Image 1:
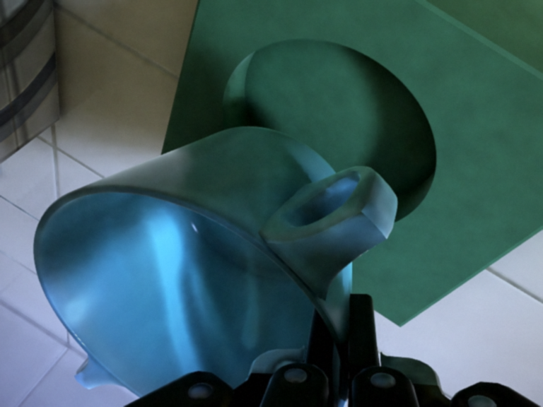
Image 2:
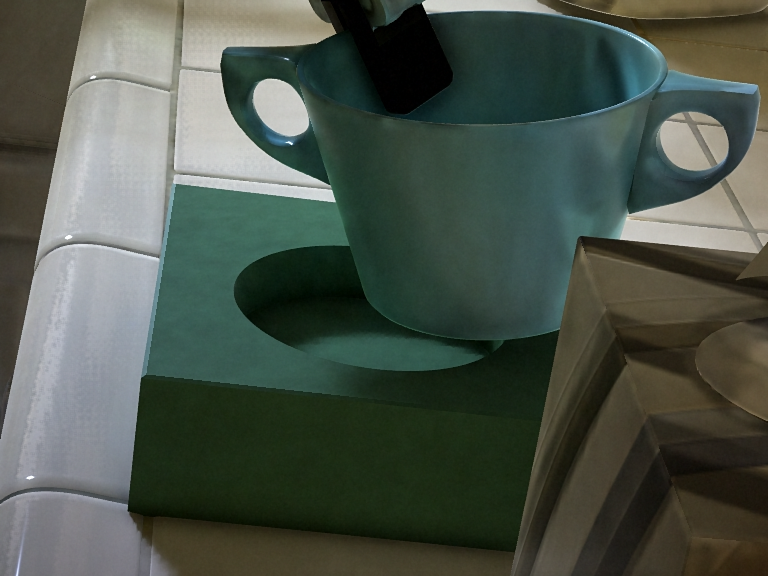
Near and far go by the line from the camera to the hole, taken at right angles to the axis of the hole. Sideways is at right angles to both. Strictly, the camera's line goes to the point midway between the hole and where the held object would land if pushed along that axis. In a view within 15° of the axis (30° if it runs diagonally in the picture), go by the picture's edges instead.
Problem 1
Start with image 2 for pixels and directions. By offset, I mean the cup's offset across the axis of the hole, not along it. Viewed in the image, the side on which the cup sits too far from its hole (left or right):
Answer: Right
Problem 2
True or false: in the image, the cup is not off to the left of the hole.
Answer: True
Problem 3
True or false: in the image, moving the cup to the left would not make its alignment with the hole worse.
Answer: True
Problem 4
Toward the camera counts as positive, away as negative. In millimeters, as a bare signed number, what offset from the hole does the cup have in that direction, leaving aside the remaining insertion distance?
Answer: 2
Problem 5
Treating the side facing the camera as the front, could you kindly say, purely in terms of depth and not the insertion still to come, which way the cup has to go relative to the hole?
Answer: Toward the back
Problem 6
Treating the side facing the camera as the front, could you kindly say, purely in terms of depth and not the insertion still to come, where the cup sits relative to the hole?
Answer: In front of it
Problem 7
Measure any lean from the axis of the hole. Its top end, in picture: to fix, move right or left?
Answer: right
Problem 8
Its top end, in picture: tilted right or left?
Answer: left
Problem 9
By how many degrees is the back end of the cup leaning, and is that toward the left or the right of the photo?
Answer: 9°, toward the left.
